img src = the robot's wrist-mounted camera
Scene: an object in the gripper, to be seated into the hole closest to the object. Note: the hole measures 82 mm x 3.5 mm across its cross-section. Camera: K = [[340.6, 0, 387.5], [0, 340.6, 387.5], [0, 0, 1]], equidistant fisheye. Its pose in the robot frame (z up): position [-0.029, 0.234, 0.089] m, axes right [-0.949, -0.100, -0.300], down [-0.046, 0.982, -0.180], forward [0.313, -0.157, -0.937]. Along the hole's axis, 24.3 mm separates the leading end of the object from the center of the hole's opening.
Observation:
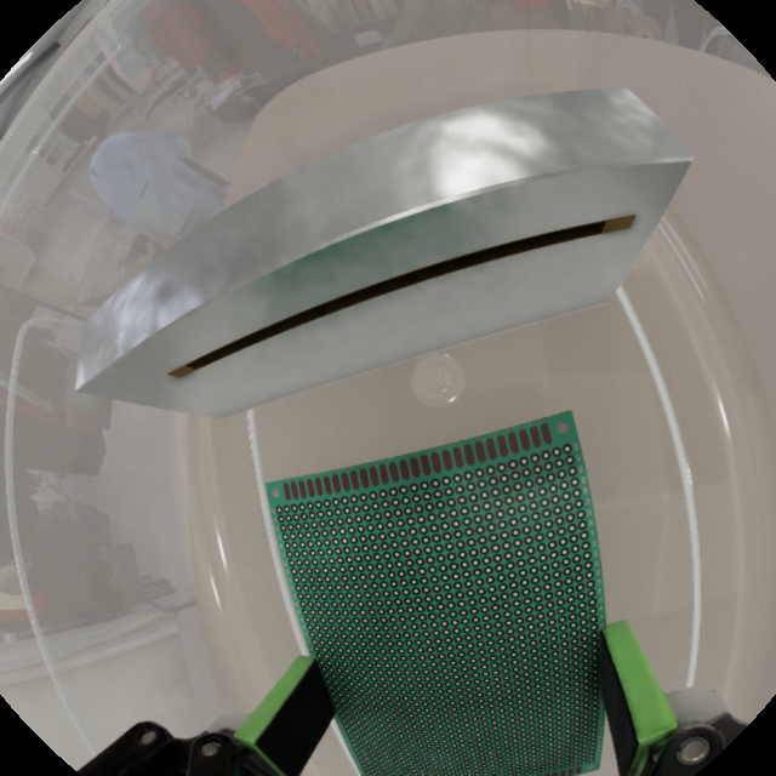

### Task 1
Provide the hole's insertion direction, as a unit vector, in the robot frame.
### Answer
[0.32, -0.95, 0.00]
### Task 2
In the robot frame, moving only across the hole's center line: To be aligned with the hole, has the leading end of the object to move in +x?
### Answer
No
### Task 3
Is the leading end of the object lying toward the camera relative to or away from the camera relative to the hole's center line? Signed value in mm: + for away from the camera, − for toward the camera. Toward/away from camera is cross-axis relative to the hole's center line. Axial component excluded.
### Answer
31.9
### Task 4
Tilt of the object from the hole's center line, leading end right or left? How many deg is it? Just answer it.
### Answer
Left, 0.4 degrees
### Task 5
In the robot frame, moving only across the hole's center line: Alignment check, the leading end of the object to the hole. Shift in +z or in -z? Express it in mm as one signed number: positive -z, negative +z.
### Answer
-30.7
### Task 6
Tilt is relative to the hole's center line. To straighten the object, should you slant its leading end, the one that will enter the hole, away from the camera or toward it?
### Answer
away
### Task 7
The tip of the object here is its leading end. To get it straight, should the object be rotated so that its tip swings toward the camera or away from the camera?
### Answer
Away from the camera
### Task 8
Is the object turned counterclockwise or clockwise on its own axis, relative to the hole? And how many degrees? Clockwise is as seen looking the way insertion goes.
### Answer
Counterclockwise, 0.9 degrees
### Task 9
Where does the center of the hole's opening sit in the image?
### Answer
(368, 293)
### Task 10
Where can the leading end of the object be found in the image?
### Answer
(402, 455)
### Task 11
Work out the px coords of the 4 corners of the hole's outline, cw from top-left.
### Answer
(184, 365), (606, 220), (601, 233), (196, 369)
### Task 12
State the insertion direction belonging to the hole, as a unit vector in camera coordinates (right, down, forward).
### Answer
[-0.21, -0.95, 0.25]
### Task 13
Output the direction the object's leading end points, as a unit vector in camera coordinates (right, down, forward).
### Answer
[-0.21, -0.95, 0.22]
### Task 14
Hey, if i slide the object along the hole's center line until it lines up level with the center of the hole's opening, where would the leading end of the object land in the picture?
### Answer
(380, 358)
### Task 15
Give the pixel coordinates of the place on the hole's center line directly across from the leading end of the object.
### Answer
(401, 443)
